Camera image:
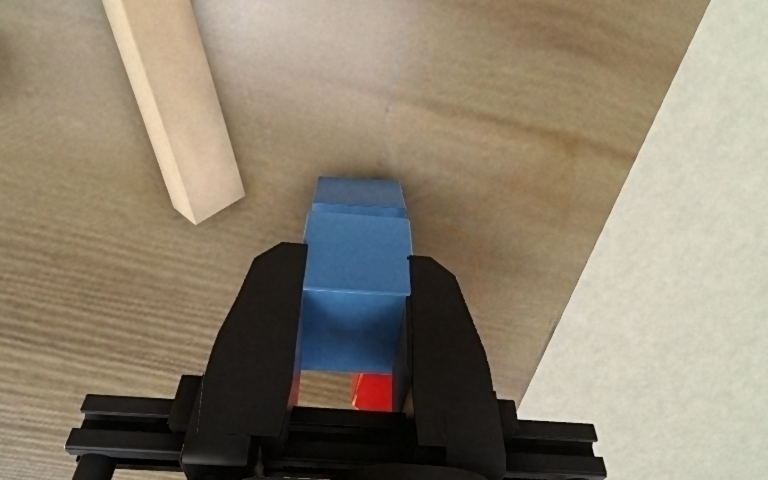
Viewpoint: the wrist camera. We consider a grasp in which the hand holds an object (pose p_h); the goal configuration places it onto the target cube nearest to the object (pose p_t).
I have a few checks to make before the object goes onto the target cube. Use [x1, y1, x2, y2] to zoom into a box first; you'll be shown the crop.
[150, 100, 440, 390]
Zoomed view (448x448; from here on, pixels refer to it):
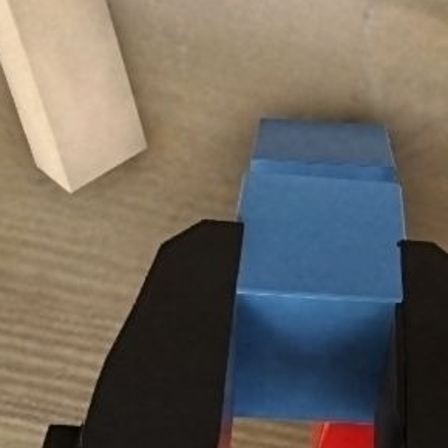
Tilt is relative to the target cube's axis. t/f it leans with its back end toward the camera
false
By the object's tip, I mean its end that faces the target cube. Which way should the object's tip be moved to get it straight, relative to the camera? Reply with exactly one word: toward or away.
away
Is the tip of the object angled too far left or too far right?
Too far right
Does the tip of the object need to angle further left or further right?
Further left
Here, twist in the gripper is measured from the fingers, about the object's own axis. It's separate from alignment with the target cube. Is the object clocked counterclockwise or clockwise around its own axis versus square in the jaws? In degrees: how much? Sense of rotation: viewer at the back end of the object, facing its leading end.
0°
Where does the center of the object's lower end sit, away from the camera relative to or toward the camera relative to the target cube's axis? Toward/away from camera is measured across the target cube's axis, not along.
toward
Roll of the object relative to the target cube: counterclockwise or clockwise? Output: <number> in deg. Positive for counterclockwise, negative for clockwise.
-1
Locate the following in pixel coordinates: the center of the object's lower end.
(317, 239)
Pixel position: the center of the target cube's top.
(319, 231)
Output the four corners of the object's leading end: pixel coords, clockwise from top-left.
(243, 169), (401, 181), (381, 301), (241, 291)
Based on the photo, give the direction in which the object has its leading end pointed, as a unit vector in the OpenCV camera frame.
[-0.01, -0.61, 0.79]
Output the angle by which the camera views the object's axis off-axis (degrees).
39°
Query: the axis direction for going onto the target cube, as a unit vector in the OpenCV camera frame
[-0.05, -0.40, 0.91]
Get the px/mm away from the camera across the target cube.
4.4
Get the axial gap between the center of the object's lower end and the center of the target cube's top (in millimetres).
18.3 mm
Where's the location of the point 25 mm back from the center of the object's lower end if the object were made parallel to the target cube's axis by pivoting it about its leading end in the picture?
(317, 309)
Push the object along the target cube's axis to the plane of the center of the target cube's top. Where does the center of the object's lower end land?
(317, 200)
